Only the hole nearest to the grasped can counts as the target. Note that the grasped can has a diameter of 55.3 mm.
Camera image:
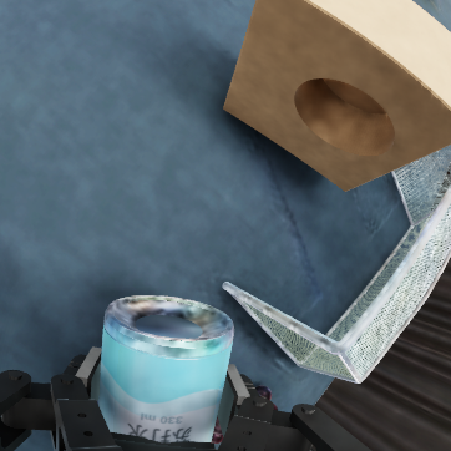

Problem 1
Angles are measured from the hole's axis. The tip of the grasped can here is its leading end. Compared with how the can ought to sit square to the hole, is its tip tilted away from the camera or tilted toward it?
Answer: Toward it

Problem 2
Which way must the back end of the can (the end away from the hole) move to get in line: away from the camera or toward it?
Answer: Toward it

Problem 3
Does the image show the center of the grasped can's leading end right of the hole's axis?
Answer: No

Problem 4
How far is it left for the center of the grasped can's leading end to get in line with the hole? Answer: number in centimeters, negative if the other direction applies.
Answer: -2.11

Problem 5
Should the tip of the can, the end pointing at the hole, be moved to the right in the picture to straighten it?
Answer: Yes

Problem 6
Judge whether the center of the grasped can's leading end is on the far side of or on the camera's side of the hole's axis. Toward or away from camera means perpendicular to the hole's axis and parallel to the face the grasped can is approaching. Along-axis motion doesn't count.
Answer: Camera's side

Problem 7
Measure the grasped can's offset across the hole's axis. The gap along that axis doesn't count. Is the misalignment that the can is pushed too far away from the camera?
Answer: No

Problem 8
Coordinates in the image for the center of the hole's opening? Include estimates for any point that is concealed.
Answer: [343, 120]

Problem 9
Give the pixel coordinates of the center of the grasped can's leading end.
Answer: [170, 314]

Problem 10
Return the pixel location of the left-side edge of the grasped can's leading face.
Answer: [112, 300]

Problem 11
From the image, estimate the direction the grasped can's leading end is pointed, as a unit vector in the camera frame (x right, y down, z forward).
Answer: [0.13, -0.99, -0.05]

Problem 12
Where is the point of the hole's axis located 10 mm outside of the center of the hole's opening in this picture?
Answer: [335, 134]

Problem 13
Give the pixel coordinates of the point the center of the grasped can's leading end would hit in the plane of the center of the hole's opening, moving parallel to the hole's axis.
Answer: [309, 95]
